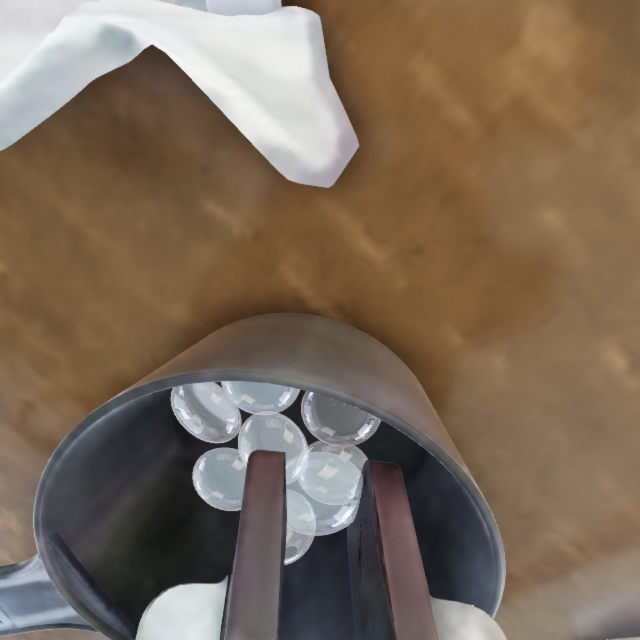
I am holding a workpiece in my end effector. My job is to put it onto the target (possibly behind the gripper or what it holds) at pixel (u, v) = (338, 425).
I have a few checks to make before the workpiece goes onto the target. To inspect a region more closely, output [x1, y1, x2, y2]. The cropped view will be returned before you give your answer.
[220, 390, 380, 550]
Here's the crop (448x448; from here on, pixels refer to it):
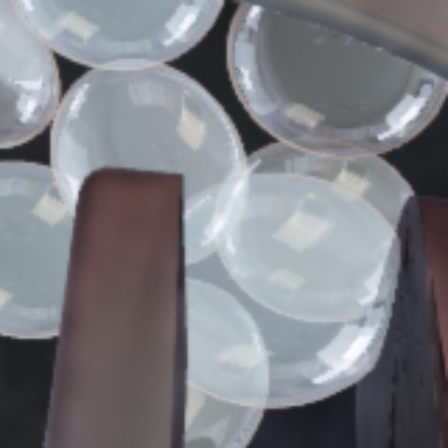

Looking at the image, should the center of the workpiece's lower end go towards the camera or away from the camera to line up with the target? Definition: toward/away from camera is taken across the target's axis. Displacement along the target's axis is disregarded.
towards

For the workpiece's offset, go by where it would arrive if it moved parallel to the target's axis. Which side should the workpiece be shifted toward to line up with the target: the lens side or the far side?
the lens side

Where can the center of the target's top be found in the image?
(332, 100)

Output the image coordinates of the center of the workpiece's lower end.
(271, 254)

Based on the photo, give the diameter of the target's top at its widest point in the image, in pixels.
140 px

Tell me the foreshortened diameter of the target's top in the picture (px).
111 px

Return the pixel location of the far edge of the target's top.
(321, 154)

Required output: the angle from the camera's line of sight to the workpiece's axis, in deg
44°

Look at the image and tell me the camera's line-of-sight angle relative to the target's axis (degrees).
39°

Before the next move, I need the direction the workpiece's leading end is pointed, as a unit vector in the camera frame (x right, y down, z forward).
[-0.04, -0.47, 0.88]

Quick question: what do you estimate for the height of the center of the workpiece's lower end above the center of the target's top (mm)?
17 mm

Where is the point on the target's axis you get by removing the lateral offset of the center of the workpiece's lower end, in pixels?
(306, 252)

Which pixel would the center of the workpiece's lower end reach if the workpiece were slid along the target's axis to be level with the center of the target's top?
(301, 103)
